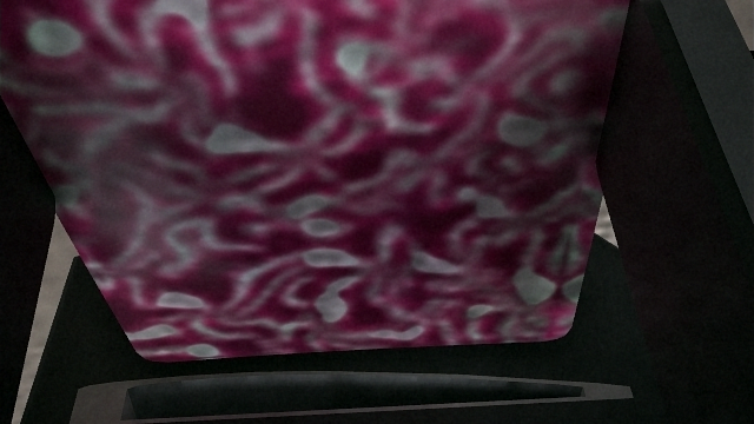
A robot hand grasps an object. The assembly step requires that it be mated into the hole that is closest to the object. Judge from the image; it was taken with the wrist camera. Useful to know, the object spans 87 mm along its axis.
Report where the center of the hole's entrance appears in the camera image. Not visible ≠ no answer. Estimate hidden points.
(357, 389)

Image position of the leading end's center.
(354, 350)

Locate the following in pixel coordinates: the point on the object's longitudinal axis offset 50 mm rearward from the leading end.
(312, 68)

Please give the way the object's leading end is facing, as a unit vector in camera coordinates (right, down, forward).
[0.06, 0.64, 0.77]

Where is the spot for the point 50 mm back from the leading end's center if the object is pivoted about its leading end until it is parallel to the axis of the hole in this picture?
(358, 31)

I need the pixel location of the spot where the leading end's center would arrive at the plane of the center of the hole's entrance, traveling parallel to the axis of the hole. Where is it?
(354, 375)

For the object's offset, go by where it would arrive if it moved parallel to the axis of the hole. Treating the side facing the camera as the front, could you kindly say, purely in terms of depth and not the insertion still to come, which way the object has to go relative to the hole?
Toward the front

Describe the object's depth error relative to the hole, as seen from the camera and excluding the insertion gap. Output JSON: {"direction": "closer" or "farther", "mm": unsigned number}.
{"direction": "farther", "mm": 2.2}

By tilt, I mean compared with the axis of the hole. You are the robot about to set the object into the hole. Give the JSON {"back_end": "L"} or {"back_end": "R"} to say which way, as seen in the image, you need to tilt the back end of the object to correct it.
{"back_end": "R"}

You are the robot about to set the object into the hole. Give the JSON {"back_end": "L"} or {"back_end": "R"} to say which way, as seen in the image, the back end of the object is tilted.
{"back_end": "L"}

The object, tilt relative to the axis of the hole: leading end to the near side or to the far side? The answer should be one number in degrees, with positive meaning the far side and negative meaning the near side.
6

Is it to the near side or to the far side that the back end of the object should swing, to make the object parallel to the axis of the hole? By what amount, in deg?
Far side, 6 degrees
